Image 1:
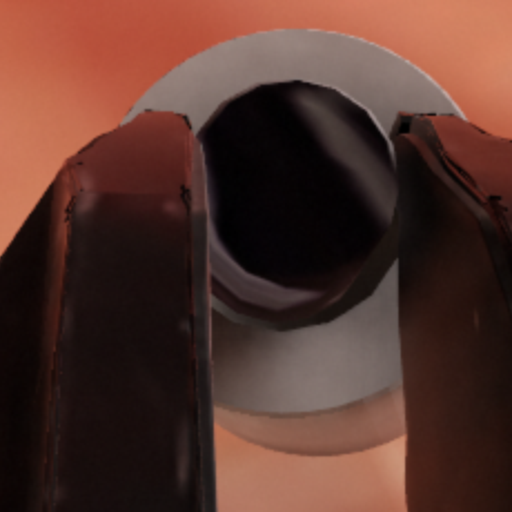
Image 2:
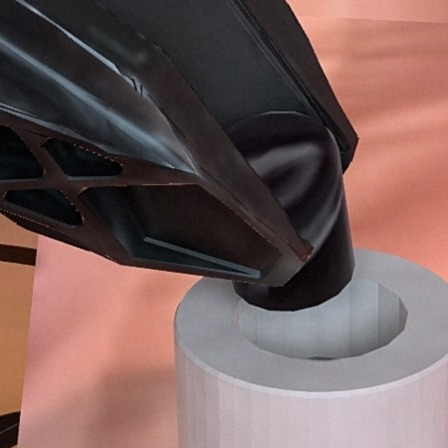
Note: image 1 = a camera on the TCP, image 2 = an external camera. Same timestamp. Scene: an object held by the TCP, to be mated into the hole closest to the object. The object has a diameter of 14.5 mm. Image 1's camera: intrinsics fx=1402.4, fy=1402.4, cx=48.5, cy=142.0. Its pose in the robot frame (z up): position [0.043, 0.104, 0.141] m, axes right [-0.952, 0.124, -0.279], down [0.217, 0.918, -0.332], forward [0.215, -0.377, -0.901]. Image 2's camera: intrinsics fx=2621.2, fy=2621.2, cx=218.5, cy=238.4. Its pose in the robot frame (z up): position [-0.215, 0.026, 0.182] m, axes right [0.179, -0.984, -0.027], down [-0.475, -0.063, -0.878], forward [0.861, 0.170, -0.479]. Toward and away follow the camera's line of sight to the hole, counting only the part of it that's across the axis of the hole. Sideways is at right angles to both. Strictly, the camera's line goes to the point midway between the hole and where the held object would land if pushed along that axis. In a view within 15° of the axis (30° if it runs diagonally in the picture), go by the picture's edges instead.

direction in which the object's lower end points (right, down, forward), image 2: [0.14, 0.78, 0.62]
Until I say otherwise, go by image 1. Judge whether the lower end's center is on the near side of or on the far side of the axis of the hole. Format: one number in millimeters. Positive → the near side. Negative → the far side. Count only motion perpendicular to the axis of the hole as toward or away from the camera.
3.1
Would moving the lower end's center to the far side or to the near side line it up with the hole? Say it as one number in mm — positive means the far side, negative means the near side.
3.1
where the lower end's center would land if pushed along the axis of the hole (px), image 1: (284, 250)
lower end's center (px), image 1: (275, 232)
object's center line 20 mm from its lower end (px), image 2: (271, 135)
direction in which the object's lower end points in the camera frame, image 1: [0.08, 0.29, 0.95]
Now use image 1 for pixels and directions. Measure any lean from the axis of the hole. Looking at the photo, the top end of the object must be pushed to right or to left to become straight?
left
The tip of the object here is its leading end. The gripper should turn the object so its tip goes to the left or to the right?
So the tip goes to the right.
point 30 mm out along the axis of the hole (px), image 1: (224, 83)
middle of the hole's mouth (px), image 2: (320, 315)
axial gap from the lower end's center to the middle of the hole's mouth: 5.5 mm
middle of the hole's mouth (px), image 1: (282, 212)
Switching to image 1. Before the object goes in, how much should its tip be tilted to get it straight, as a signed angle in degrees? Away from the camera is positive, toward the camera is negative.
-7°
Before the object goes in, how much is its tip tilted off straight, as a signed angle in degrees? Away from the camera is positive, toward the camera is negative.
+7°
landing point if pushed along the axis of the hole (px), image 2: (293, 311)
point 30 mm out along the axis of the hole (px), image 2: (318, 86)
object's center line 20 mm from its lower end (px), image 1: (296, 165)
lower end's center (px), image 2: (292, 271)
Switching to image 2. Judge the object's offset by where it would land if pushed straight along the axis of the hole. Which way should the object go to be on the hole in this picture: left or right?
right
